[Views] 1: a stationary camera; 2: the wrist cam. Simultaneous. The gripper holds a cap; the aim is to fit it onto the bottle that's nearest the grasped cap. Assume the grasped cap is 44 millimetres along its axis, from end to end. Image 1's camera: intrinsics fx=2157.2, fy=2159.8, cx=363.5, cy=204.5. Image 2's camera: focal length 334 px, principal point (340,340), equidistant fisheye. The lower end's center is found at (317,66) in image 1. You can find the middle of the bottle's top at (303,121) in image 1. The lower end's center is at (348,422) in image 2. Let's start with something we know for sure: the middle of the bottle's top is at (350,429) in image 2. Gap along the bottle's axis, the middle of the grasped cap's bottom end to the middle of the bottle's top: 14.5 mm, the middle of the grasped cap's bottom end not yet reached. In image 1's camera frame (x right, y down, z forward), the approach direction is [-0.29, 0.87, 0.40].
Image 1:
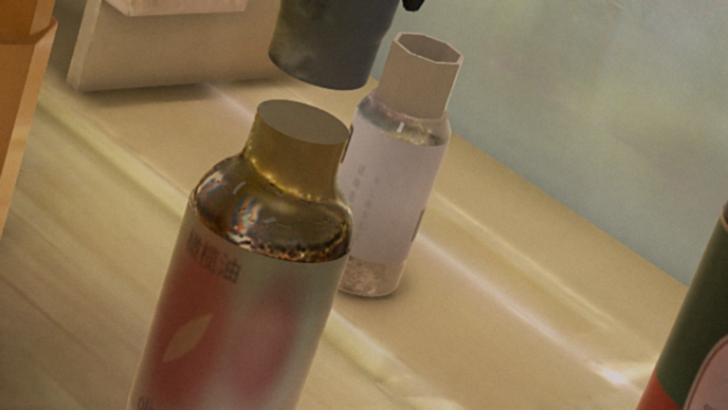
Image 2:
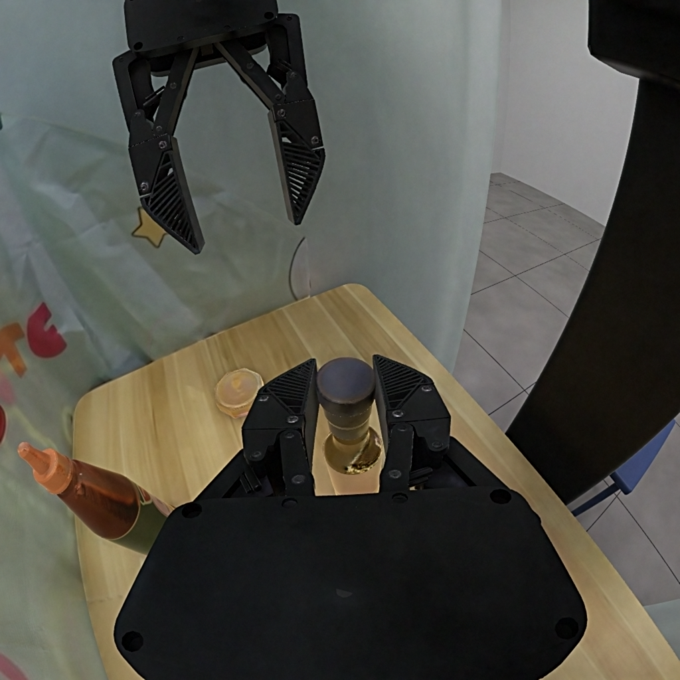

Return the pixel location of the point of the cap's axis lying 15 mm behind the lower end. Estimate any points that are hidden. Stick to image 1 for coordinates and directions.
(334,13)

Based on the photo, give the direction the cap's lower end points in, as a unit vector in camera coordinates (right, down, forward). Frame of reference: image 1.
[-0.29, 0.86, 0.43]

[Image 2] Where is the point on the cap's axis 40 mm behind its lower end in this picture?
(345,384)

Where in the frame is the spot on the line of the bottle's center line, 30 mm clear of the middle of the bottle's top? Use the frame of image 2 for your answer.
(347,405)

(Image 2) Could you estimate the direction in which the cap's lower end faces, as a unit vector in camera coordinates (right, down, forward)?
[0.07, 0.71, 0.70]

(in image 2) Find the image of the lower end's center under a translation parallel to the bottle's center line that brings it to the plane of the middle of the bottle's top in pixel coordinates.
(349,432)

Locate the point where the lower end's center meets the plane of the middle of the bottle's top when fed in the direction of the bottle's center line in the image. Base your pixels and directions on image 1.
(301,116)

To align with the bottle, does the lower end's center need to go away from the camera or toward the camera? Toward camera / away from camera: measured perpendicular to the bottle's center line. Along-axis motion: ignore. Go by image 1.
Toward

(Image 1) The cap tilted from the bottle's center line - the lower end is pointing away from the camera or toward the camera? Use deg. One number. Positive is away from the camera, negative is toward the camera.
1.8

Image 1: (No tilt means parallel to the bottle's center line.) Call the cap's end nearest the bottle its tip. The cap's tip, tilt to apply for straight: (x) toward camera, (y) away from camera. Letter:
x

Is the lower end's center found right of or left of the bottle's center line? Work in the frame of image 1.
Left

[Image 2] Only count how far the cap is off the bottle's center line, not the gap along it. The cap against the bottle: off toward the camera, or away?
toward the camera

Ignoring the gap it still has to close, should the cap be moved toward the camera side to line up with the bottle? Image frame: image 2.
No
